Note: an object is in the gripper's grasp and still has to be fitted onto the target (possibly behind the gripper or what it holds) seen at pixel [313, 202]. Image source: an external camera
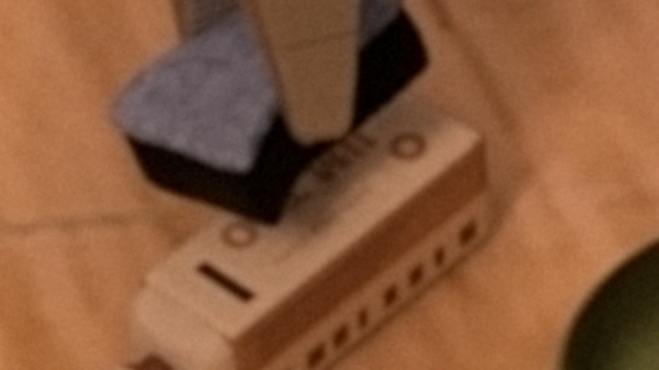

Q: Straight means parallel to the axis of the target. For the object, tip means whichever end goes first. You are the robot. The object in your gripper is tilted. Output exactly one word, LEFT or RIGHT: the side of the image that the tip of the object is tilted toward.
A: RIGHT
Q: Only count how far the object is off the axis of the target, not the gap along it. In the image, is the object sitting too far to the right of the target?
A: No
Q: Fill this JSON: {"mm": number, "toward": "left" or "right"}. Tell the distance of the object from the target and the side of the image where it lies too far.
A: {"mm": 6.8, "toward": "left"}
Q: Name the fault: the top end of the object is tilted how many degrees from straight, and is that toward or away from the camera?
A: 3 degrees away from the camera
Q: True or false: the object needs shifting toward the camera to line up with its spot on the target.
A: True
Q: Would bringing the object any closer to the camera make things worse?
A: No
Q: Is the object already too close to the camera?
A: No
